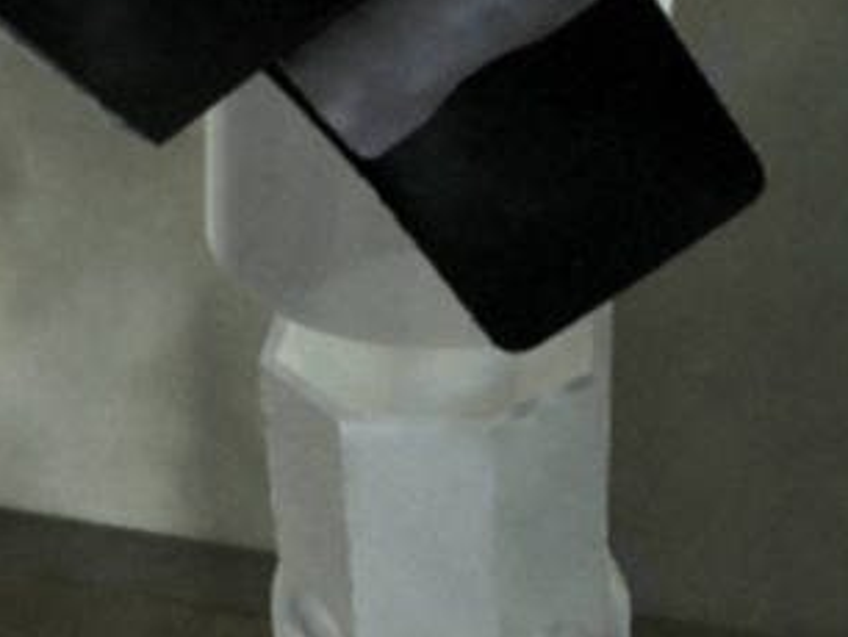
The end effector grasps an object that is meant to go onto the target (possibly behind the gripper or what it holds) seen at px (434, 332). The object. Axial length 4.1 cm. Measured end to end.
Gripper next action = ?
Tilt the object's rear end 5 degrees to the left and 6 degrees further from the camera, pivoting on its bottom. Shift the object 0.0056 m nearer to the camera. Then push it straight on.
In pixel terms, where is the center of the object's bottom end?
[416, 221]
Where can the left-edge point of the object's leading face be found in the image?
[207, 216]
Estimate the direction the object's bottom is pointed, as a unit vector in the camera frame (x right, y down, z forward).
[0.09, 0.81, 0.57]
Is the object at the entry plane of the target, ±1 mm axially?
no
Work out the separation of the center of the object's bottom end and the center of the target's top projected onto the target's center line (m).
0.0078
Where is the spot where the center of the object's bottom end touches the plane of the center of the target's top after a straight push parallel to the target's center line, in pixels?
[419, 299]
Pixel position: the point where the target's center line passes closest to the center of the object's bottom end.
[431, 251]
